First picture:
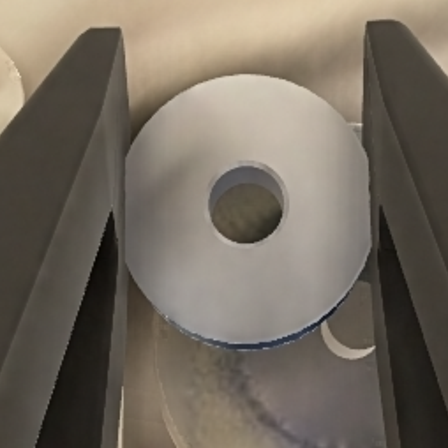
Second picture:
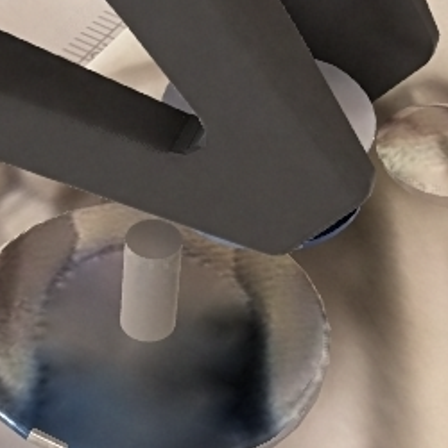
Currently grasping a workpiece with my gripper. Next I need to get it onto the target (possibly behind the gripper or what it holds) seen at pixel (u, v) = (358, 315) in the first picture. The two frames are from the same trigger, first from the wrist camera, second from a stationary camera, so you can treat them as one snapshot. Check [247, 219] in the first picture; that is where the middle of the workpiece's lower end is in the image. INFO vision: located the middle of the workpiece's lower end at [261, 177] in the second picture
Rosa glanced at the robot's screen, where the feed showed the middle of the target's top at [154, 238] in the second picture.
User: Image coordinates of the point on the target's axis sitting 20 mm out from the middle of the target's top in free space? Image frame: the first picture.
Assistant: [373, 290]
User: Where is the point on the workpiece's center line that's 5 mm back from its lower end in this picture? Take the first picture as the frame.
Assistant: [246, 210]
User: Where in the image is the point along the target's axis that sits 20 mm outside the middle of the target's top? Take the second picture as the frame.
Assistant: [165, 84]
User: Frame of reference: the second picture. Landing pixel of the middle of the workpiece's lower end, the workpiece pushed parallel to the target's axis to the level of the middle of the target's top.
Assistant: [258, 201]
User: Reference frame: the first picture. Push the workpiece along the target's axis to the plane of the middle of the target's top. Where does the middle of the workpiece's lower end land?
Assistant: [248, 225]
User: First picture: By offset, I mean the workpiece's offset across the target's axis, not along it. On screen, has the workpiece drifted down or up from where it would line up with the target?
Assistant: Up
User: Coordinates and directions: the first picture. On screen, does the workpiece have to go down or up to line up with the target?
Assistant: Down
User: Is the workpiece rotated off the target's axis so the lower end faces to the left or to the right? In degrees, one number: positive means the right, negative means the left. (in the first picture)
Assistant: 0
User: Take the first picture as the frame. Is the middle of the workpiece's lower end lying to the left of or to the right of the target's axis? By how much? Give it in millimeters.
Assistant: 9.5 mm left
